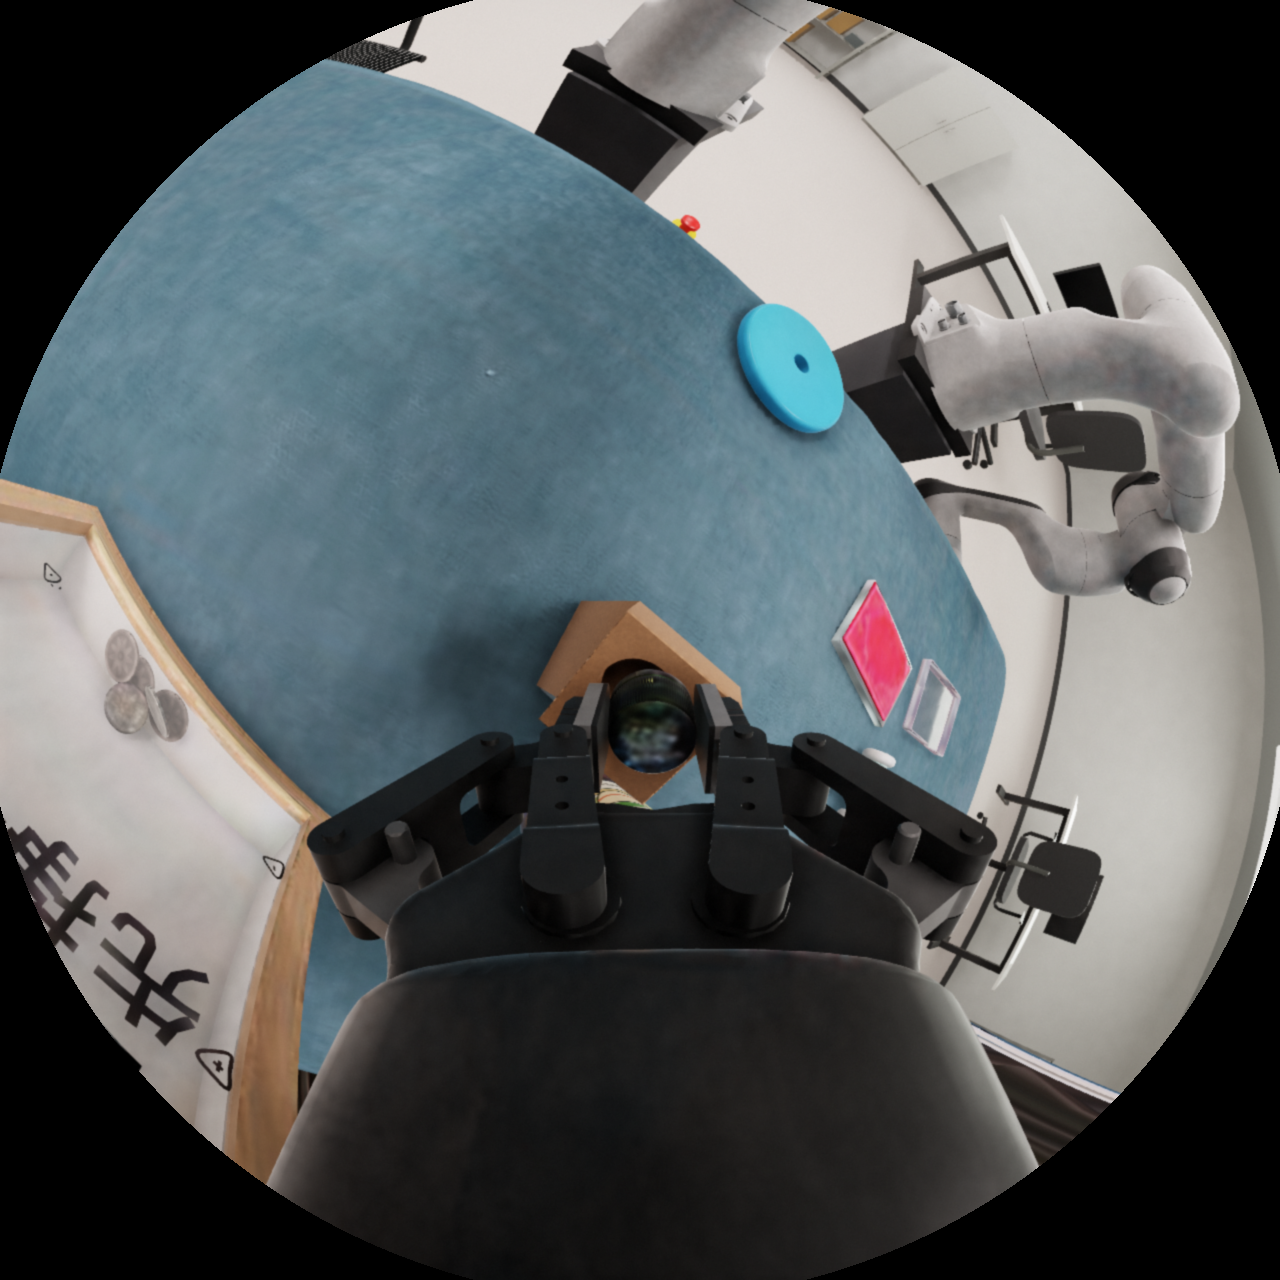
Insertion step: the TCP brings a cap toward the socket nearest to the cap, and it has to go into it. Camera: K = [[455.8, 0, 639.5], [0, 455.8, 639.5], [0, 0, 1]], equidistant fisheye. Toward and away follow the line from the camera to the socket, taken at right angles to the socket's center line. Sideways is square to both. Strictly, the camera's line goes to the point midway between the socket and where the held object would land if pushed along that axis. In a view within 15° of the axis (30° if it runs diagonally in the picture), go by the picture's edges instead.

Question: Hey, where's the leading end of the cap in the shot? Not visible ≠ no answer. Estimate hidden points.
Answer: (650, 705)

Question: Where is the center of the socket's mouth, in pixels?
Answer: (635, 702)

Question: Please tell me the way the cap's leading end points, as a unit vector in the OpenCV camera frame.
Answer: [-0.01, -0.42, 0.91]

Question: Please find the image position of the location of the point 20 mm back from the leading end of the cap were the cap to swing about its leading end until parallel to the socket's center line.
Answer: (641, 727)

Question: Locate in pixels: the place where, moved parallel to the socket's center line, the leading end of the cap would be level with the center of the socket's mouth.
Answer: (653, 699)

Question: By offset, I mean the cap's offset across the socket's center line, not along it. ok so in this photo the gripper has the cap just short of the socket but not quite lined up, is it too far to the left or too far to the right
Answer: too far to the right

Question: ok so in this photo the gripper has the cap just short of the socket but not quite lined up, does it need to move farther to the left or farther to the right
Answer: farther to the left

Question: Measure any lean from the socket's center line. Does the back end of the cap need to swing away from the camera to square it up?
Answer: No

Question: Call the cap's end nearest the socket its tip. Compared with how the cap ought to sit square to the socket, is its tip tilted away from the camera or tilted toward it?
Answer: Toward it

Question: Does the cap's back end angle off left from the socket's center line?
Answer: no

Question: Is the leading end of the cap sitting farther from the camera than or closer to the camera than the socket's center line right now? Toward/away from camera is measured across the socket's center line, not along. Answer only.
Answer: closer

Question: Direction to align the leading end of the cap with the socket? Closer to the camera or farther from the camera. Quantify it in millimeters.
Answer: farther, 4.6 mm
